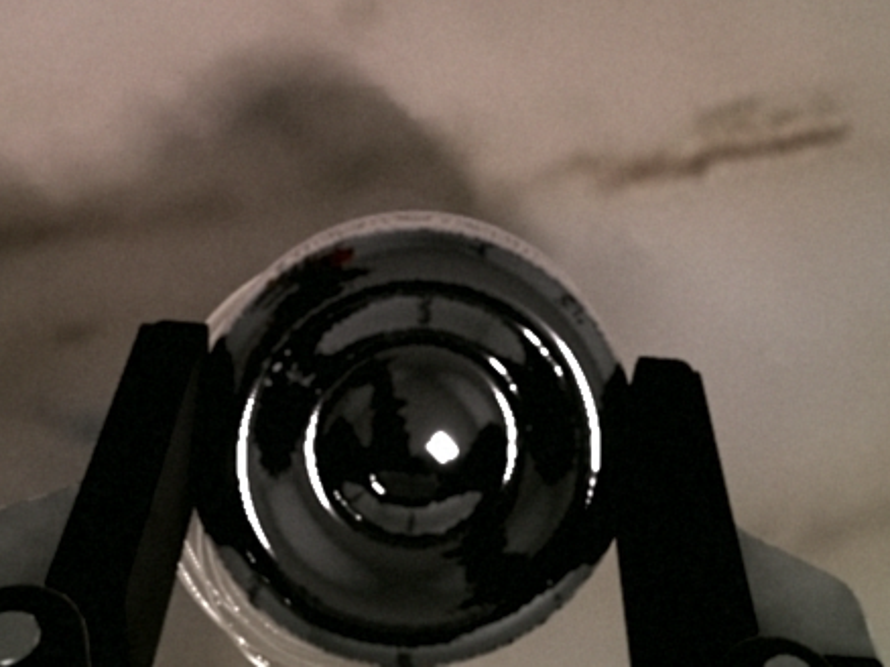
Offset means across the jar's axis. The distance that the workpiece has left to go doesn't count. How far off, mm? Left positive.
-7 mm

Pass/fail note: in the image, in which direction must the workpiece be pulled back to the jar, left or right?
Left

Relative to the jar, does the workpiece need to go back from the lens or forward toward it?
Back from the lens, 23 mm.

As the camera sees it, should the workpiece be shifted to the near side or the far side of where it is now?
the far side

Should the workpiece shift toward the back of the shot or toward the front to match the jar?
Toward the back
